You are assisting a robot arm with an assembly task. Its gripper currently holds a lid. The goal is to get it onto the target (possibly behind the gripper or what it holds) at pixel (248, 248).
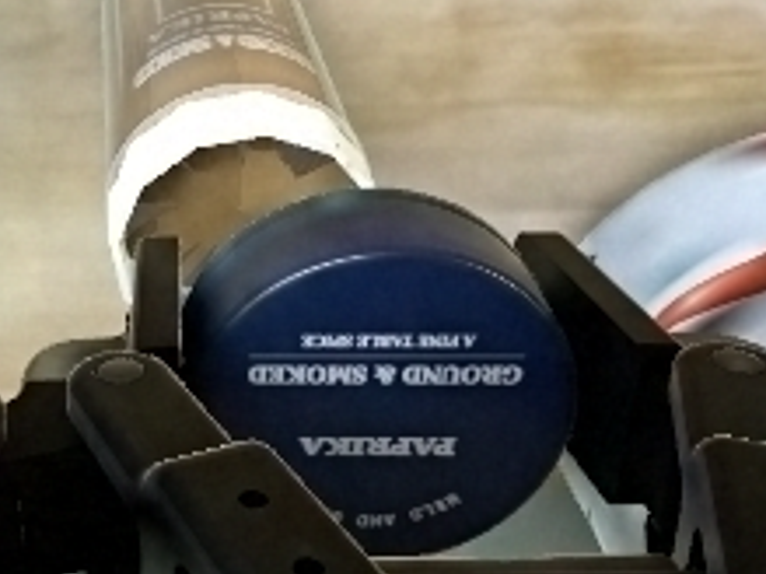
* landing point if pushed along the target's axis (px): (318, 235)
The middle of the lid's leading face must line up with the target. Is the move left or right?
left
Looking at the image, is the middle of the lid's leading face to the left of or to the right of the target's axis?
right
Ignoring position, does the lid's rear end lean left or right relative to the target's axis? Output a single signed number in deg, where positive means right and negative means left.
-0.8
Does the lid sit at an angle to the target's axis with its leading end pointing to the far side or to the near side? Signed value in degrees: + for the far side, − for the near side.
6.5
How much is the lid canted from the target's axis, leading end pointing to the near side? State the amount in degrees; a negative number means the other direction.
-6.5
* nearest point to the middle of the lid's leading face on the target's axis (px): (275, 364)
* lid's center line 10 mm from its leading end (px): (370, 392)
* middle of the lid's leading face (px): (356, 350)
